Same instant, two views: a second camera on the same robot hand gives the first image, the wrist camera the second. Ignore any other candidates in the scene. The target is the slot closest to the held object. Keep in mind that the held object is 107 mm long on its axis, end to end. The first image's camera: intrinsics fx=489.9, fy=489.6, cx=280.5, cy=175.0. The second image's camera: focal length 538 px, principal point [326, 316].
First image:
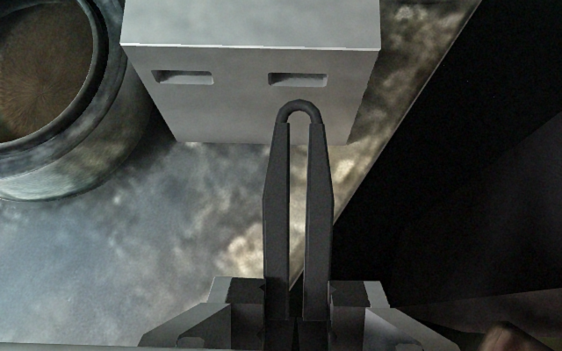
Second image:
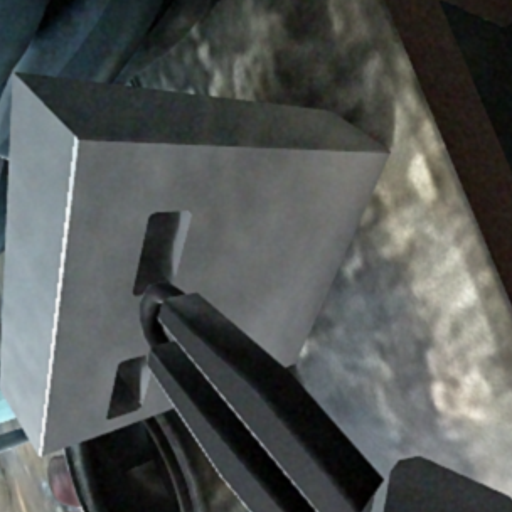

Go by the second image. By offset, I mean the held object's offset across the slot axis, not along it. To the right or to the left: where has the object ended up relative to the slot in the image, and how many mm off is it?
To the left, 8.2 mm
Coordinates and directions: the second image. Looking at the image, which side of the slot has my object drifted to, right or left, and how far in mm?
Left, 8.2 mm
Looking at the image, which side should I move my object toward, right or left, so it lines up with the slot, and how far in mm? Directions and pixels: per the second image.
Right, 8.2 mm
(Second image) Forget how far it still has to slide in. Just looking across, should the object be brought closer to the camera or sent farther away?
farther away
